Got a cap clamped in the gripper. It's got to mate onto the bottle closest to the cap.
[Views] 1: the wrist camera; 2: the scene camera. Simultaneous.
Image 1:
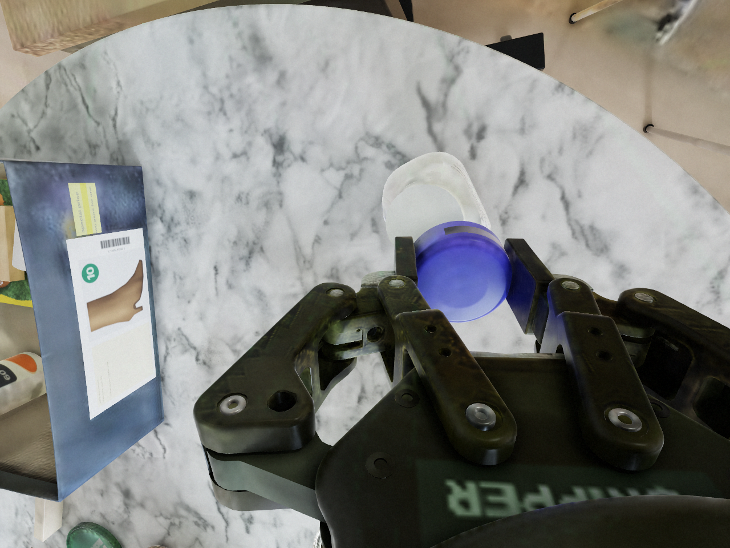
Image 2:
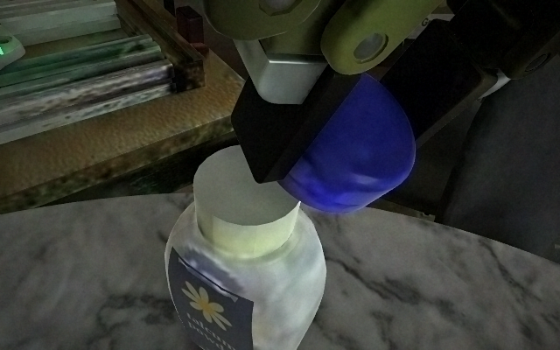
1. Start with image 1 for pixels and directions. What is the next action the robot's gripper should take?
Swing the cap's tail end 11 degrees left and 19 degrees toward the top of the picture, pivoting on its leading end. Shift the cap 16 mm left and 14 mm toward the top of the picture. Then guide it straight on.
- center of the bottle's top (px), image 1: x=423, y=223
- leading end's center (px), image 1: x=454, y=262
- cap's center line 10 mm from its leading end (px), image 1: x=457, y=275
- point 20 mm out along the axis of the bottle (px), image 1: x=417, y=228
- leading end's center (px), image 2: x=322, y=150
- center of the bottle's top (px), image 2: x=249, y=180
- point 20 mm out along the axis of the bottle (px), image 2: x=251, y=134
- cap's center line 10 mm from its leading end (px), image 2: x=341, y=130
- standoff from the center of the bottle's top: 20 mm
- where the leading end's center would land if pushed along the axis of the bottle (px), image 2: x=311, y=195
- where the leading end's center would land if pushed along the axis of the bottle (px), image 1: x=456, y=254

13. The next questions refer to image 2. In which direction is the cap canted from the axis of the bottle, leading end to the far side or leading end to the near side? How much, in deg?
10 degrees to the far side
